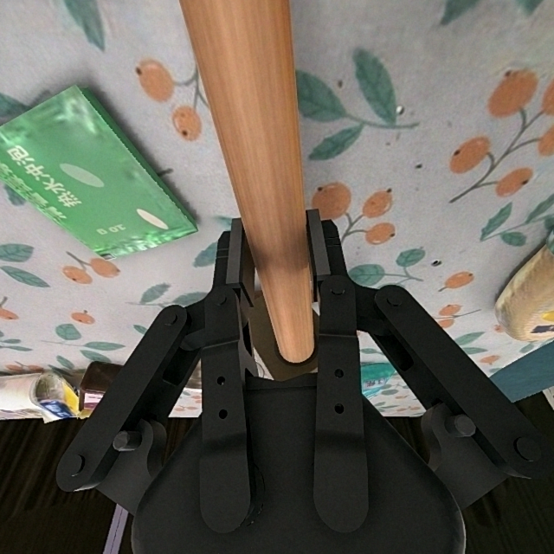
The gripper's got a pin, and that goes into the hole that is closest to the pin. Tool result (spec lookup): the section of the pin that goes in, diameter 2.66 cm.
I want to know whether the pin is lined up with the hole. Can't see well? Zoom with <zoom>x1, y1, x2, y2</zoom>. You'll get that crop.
<zoom>210, 250, 340, 380</zoom>
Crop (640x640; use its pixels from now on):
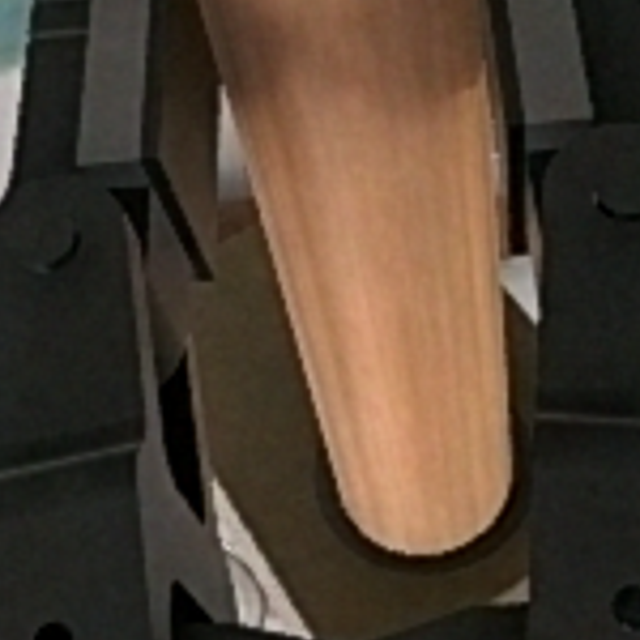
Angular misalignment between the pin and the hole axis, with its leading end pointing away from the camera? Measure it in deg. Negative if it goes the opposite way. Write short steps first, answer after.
If it were straight, the pin would be seen about 26° from end-on
It's seen about 27° from end-on
Its tail end leans 27 - 26 = 1° away from the camera, so its leading end points toward the camera
Answer: -1
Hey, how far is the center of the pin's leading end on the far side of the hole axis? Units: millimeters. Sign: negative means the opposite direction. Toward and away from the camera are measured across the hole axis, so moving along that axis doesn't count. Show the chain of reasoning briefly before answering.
Leading end at [424, 473], hole at [424, 465]
Gap along the axis ≈ 2.8 mm
Pushed straight in, it lands at [425, 481]
Its miss has a component of 16.2 px toward the camera
Scale that way ≈ 6.01 px/mm
Offset = 16.2 / 6.01 = 2.7 mm
Answer: -2.7
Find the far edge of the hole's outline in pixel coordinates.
[409, 383]
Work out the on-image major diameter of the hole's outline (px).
187 px
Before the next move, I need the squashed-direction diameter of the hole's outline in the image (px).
173 px
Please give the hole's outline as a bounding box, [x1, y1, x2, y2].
[332, 382, 518, 555]
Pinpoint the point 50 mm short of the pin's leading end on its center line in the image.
[390, 285]
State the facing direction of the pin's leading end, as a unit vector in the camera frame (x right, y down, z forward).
[0.14, 0.66, 0.74]
